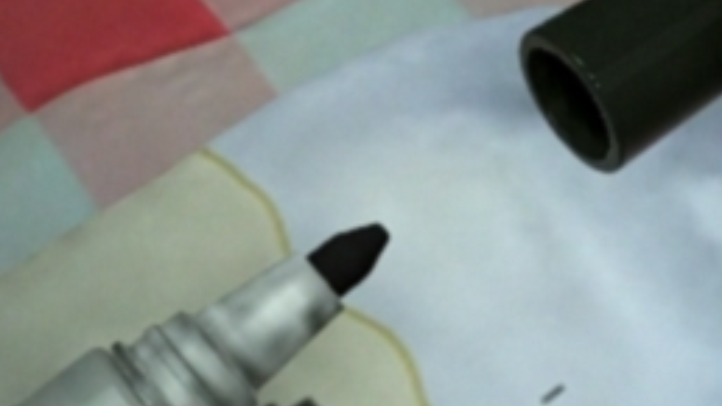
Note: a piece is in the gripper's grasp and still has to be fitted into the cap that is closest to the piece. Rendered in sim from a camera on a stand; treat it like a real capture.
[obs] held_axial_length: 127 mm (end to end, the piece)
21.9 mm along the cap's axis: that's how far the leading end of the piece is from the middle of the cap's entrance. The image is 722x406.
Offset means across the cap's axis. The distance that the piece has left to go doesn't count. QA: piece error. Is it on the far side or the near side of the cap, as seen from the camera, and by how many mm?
Far side, 1.5 mm

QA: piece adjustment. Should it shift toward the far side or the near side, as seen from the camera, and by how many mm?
Near side, 1.5 mm
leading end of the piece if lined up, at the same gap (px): (385, 222)
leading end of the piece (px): (385, 229)
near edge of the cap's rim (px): (588, 91)
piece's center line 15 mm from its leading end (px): (257, 329)
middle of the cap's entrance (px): (568, 104)

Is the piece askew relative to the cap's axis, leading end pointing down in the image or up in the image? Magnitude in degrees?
5 degrees up

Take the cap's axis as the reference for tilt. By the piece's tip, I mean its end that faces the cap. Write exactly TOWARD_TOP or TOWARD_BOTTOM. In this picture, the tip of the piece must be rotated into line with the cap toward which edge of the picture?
TOWARD_BOTTOM

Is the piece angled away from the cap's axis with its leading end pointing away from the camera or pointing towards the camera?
towards
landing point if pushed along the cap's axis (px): (566, 111)
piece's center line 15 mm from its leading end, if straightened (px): (250, 316)
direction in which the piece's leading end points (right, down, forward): [0.74, -0.63, 0.24]
